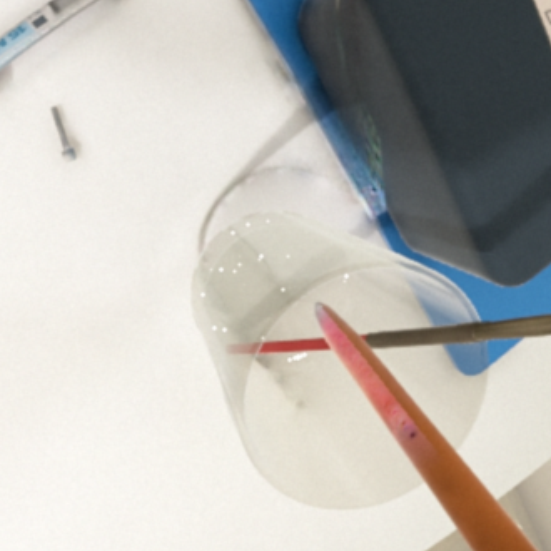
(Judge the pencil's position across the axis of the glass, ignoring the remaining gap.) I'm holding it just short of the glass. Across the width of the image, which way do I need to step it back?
To the right.
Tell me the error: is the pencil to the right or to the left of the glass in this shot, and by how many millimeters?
To the left, 18.2 millimeters
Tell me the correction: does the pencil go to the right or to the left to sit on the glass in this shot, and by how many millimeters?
To the right, 18.2 millimeters
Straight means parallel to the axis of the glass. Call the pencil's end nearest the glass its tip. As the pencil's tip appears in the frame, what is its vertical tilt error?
Tip tilted up
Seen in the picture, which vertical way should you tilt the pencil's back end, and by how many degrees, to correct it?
Up, 3°
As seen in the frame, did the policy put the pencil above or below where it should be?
Above
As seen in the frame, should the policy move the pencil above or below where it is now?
Below
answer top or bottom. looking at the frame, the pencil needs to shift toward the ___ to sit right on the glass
bottom
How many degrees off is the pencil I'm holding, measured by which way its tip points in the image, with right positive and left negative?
4°
